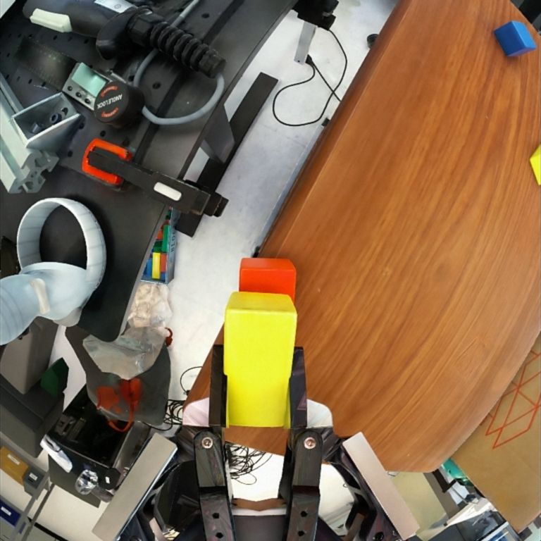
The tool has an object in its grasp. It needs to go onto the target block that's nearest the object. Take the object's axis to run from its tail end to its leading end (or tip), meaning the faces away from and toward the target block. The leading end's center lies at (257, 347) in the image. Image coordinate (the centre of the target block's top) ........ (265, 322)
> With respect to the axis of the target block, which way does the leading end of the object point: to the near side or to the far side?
far side
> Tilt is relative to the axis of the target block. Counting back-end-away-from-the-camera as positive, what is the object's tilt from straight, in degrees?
-4 degrees
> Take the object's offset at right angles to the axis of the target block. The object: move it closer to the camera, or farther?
Closer
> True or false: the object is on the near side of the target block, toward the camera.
False
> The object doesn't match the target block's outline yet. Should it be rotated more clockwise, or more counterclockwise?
It should be rotated more counterclockwise.
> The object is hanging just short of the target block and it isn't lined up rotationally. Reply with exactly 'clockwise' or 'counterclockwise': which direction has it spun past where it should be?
clockwise
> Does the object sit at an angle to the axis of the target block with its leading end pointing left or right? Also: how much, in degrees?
1° right
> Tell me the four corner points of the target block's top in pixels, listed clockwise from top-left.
(238, 267), (296, 269), (288, 368), (238, 368)
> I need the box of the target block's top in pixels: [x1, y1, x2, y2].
[238, 267, 296, 368]
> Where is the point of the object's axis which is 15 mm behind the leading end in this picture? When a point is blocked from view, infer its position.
(257, 360)
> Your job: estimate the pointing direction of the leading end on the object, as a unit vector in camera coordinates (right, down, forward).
[-0.05, -0.16, 0.98]
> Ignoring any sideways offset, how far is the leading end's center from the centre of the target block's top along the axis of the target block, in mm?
8 mm
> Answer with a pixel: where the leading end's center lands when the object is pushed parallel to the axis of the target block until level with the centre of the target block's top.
(257, 339)
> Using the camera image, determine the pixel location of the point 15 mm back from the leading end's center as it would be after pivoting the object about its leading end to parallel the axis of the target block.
(258, 362)
